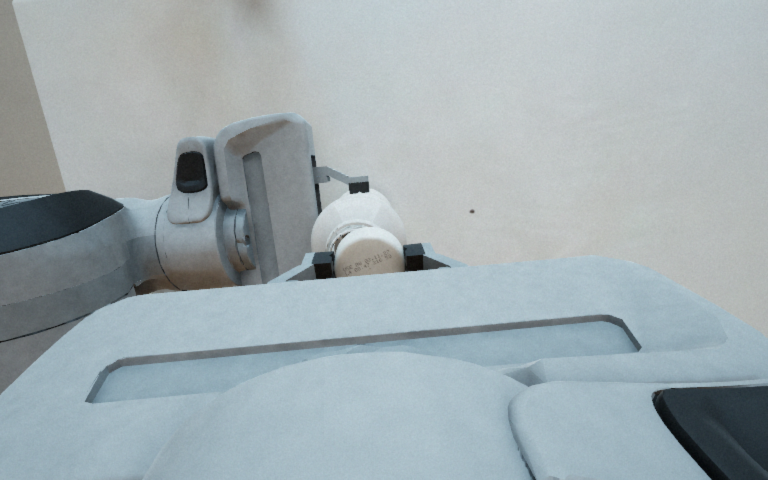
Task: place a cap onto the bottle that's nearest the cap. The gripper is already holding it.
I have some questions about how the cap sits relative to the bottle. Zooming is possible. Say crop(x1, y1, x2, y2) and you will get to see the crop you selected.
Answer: crop(310, 180, 460, 330)
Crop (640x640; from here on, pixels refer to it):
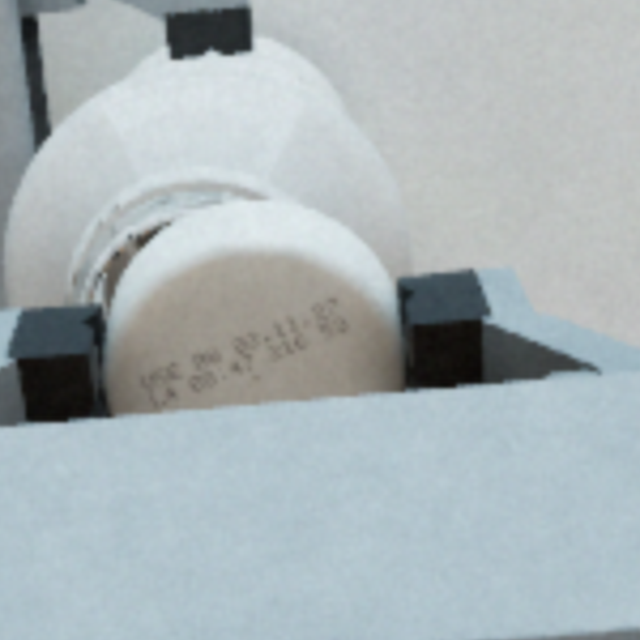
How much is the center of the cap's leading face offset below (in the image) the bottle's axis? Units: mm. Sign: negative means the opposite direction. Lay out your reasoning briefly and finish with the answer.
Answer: Leading end at (255, 336), bottle at (199, 330)
Gap along the axis ≈ 6.0 mm
Pushed straight on, it lands at (255, 325)
Its miss has a component of 4.5 px toward the top of the picture
Scale that way ≈ 7.15 px/mm
Offset = 4.5 / 7.15 = 0.6 mm
Final answer: -0.6
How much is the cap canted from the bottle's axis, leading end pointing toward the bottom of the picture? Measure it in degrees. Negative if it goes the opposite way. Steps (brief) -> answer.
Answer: Leading end at (255, 336)
10 mm back along its center line: (256, 371)
If it were straight, that would be at (255, 357)
The difference has a component of 14.1 px toward the bottom of the picture
At about 7.73 px/mm, that's 14.1 / 7.73 = 1.8 mm
Its back end leans asin(1.8 / 10) = 10° that way, so its leading end points toward the top of the picture
Final answer: -10
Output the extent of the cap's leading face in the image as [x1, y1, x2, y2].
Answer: [108, 198, 401, 464]
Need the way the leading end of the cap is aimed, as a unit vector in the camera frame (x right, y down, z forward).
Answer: [-0.05, -0.37, 0.93]
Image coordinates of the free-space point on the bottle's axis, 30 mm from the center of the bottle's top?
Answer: (188, 396)
